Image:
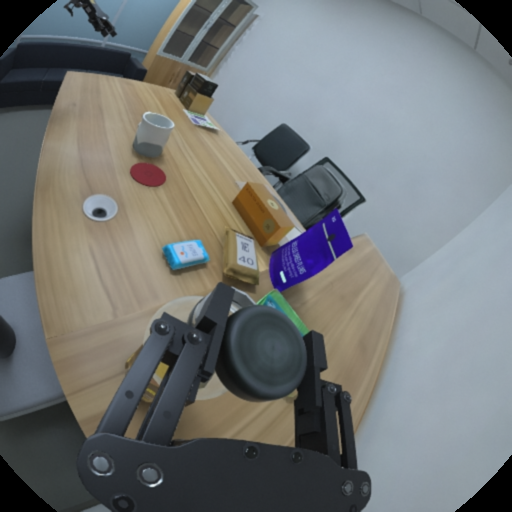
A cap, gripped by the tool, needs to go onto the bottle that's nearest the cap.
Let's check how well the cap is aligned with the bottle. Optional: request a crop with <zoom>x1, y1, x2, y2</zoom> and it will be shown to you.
<zoom>120, 240, 350, 470</zoom>
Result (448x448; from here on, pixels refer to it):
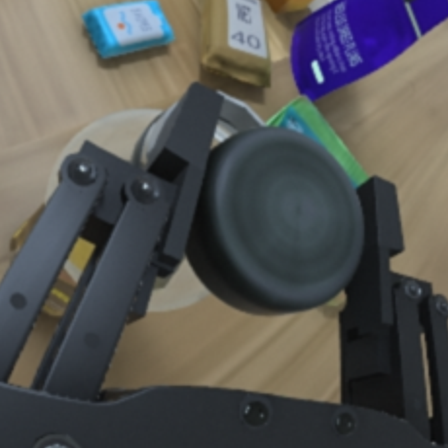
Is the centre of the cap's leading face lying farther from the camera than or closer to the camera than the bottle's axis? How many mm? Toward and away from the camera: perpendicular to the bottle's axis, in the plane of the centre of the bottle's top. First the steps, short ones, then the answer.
Leading end at (263,225), bottle at (224,151)
Gap along the axis ≈ 8.7 mm
Pushed straight on, it lands at (242,234)
Its miss has a component of 27.2 px closer to the camera
Scale that way ≈ 3.27 px/mm
Offset = 27.2 / 3.27 = 8.3 mm
So: Closer, 8.3 mm
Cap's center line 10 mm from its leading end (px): (290,214)
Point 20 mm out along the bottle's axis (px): (270,117)
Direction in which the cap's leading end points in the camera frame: [-0.54, 0.56, 0.63]
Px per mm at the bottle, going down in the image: 3.9
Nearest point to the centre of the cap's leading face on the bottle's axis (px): (242,138)
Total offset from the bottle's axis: 21.6 mm
